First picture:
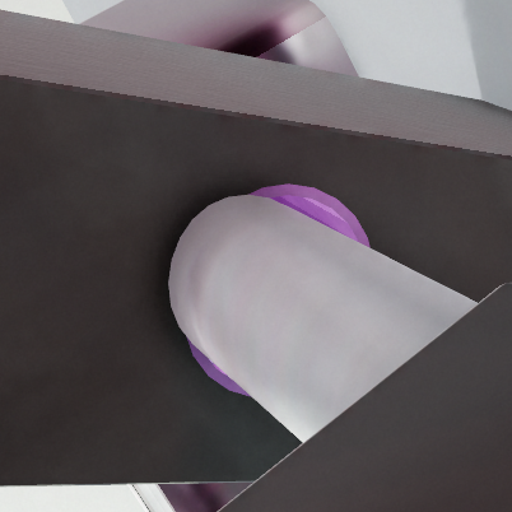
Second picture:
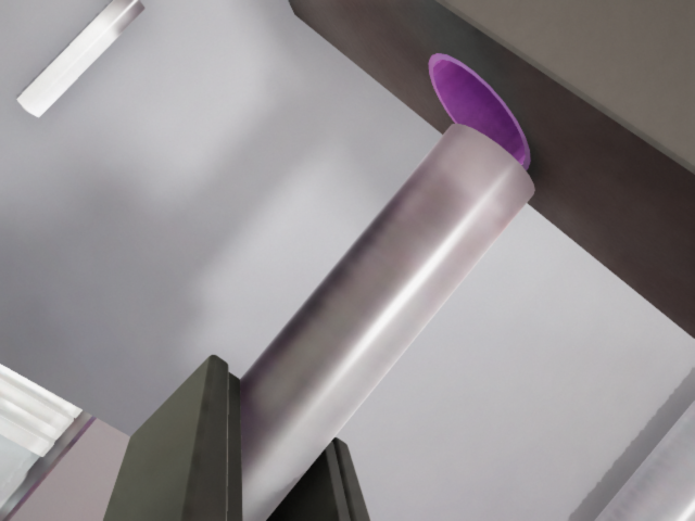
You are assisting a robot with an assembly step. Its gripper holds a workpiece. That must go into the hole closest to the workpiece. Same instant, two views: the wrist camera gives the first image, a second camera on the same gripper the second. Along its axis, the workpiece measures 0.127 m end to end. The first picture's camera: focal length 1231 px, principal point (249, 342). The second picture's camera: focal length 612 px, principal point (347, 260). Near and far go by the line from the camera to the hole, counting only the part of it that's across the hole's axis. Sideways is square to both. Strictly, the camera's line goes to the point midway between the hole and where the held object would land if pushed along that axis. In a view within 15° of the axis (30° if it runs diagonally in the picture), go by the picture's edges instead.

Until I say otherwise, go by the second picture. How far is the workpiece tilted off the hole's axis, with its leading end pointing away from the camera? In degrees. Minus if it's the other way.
-1

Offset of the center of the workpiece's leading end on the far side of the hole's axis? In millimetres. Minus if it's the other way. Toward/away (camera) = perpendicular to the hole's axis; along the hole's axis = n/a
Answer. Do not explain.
-1.2

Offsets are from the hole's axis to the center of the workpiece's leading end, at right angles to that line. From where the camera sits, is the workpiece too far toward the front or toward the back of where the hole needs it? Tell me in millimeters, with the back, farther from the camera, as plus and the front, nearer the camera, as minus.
-1.2 mm

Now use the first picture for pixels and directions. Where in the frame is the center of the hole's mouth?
(283, 294)

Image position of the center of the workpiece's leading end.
(245, 278)

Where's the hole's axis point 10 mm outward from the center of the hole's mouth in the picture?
(325, 325)

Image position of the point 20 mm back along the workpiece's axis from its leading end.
(317, 327)

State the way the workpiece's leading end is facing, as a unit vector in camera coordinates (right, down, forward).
[-0.37, -0.30, 0.88]

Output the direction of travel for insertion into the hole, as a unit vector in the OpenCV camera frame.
[-0.46, -0.38, 0.80]

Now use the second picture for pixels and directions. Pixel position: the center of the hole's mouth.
(477, 115)

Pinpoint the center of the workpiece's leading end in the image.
(495, 155)

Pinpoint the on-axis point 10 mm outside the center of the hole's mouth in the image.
(439, 149)

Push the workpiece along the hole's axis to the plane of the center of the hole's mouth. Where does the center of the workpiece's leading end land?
(507, 145)

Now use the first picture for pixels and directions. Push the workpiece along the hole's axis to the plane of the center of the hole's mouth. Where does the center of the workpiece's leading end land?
(233, 270)
